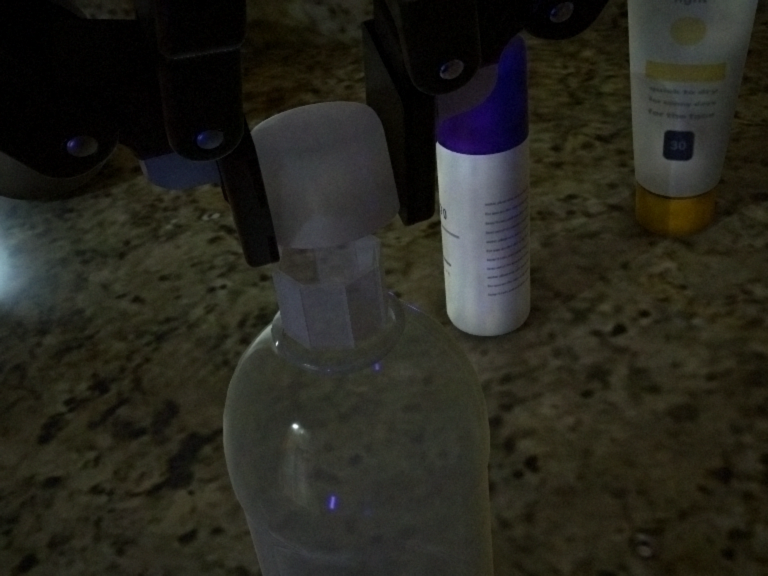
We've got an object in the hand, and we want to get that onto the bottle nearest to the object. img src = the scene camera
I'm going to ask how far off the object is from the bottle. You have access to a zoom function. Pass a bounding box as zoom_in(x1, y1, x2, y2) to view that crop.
zoom_in(190, 80, 480, 370)
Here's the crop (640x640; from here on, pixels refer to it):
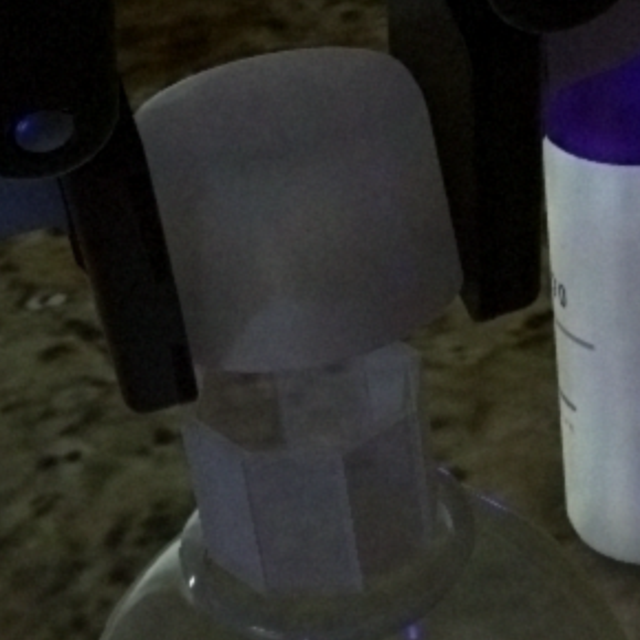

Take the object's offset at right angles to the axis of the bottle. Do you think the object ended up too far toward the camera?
No

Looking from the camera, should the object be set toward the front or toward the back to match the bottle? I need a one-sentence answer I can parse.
It should be set toward the front.

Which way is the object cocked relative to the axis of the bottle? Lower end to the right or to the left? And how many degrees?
2° right

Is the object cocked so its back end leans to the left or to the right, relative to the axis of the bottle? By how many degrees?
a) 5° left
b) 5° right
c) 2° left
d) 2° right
c

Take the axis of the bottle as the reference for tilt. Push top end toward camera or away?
toward

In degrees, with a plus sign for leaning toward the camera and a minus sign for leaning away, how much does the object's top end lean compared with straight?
-8°

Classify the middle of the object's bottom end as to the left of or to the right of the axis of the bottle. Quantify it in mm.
2.3 mm right

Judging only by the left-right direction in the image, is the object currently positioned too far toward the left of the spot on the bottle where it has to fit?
No

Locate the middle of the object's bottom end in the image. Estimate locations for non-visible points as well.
(311, 298)

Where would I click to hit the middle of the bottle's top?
(301, 386)

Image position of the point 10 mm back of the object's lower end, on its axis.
(289, 197)

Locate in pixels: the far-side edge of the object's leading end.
(301, 237)

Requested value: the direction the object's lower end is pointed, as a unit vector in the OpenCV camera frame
[0.17, 0.86, 0.49]

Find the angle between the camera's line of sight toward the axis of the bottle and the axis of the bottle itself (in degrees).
55

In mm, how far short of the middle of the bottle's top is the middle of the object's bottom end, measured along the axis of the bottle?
5.6 mm

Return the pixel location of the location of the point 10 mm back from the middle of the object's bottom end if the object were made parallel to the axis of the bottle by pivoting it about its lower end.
(295, 203)

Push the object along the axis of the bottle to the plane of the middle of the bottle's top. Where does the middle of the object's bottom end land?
(320, 349)
